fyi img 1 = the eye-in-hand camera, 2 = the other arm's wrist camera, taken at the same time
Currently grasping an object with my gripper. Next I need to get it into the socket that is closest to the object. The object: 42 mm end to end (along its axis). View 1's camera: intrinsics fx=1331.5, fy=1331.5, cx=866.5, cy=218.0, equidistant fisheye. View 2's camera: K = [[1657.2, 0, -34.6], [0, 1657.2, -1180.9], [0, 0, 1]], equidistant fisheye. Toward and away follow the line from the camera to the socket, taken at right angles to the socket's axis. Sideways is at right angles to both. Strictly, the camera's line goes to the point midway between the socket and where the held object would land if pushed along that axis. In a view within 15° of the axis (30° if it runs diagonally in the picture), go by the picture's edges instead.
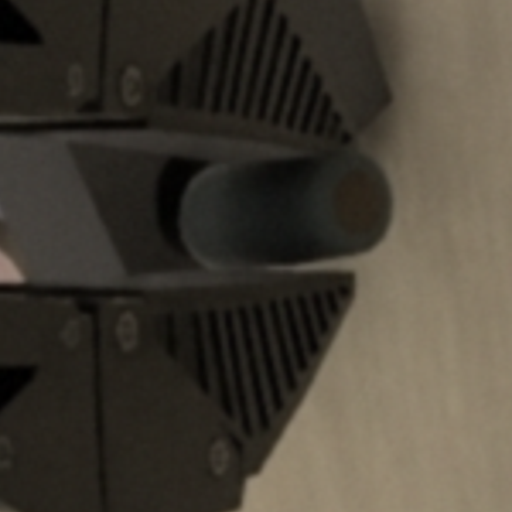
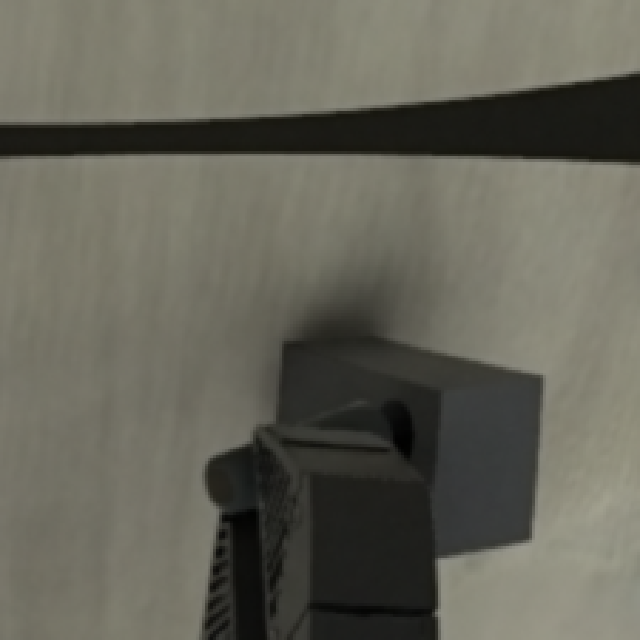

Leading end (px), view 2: (369, 433)
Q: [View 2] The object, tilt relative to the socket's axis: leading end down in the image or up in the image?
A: Up
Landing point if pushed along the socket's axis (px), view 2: (398, 429)
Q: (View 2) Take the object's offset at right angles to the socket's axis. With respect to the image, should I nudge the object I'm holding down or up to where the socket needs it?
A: down
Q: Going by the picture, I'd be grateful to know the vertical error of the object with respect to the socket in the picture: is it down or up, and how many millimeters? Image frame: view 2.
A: Up, 1 mm
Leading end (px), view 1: (220, 217)
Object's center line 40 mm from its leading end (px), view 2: (227, 476)
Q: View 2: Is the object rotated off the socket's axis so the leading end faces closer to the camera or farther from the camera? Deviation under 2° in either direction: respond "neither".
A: Farther
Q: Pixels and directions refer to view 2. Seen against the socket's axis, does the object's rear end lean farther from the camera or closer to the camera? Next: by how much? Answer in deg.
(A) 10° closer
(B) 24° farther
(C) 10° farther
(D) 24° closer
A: A
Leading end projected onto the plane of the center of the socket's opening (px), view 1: (190, 217)
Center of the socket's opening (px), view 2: (393, 435)
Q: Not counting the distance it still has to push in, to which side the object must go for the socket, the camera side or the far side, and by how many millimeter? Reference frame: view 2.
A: To the far side, 2 mm.
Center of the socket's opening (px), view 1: (193, 202)
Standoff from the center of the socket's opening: 7 mm
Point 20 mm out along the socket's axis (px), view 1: (275, 202)
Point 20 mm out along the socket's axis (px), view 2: (316, 443)
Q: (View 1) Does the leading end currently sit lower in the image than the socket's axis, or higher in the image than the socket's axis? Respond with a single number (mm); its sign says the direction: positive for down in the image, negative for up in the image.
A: 3
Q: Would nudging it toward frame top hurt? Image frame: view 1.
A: No
